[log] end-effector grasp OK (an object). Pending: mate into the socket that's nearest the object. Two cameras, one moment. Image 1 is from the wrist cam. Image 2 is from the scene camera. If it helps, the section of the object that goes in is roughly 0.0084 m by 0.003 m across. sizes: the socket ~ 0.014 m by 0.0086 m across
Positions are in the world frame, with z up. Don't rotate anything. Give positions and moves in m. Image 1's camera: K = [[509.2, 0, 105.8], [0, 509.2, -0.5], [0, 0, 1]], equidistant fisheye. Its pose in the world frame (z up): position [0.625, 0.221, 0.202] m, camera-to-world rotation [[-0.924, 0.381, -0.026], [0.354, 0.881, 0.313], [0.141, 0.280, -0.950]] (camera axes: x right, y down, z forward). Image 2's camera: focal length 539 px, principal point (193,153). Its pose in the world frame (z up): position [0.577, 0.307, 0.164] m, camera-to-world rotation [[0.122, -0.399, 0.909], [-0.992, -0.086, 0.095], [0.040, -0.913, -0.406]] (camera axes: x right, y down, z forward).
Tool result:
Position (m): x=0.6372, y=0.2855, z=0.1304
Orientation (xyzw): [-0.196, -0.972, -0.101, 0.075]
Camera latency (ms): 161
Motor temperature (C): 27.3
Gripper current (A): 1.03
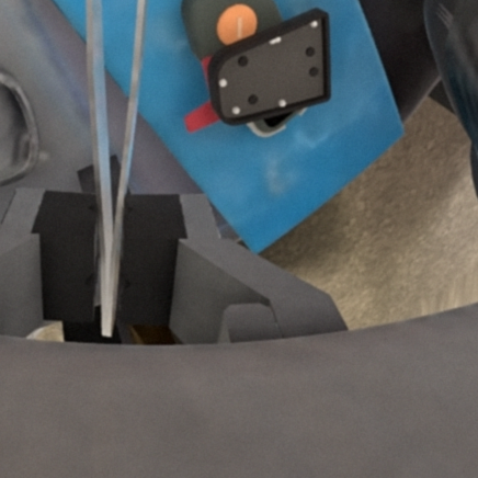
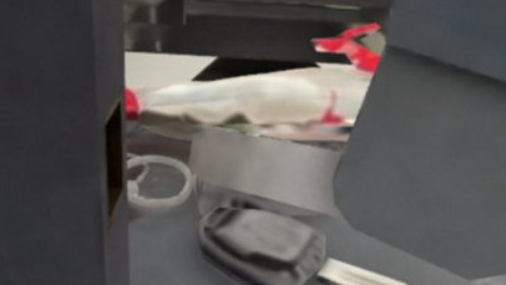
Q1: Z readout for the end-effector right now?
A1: 0.1304
